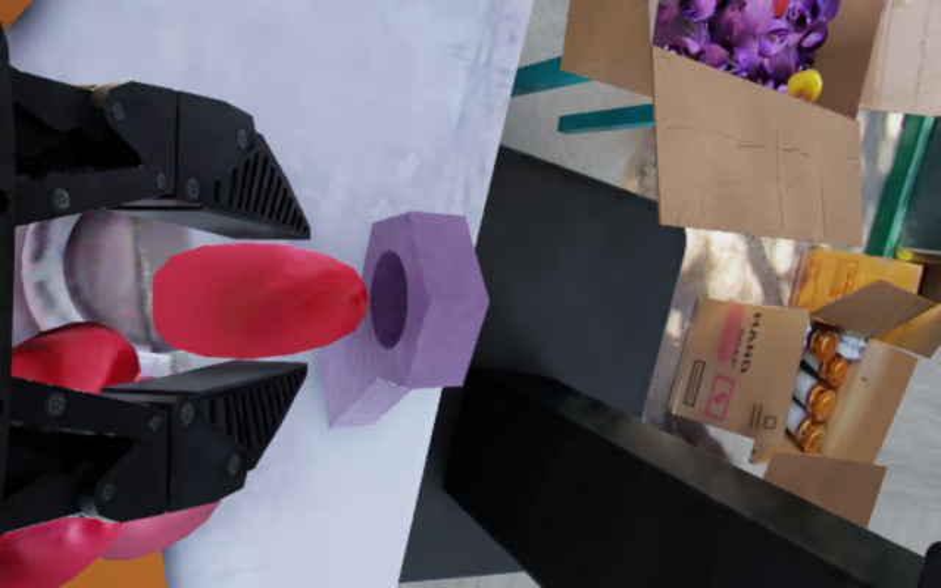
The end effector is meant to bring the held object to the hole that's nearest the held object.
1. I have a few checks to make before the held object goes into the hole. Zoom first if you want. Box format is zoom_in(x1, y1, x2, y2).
zoom_in(80, 150, 440, 510)
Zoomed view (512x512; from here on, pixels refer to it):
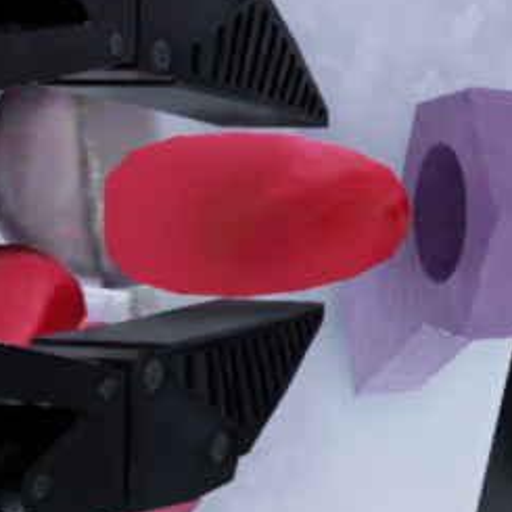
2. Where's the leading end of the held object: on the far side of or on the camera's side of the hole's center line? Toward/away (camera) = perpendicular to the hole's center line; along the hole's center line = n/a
Far side
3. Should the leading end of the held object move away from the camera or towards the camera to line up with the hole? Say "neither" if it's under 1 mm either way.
Towards
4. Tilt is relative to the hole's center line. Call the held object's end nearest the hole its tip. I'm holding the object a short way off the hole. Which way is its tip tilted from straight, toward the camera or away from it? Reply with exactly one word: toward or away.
toward
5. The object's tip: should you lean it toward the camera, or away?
away
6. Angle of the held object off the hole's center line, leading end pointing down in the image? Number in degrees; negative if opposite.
-1
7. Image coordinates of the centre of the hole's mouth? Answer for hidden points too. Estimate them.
(438, 212)
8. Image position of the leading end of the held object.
(406, 212)
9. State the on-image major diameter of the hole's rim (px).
142
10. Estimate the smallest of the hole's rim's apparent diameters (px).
53
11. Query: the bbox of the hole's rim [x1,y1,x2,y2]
[413, 141, 466, 283]
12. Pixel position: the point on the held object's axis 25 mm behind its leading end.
(304, 213)
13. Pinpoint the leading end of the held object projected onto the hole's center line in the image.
(421, 212)
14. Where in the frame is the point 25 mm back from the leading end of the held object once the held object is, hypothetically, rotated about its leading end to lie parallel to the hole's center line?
(306, 211)
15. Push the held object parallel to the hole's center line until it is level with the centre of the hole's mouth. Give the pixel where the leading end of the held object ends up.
(421, 212)
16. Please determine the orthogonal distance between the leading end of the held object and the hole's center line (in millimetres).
11
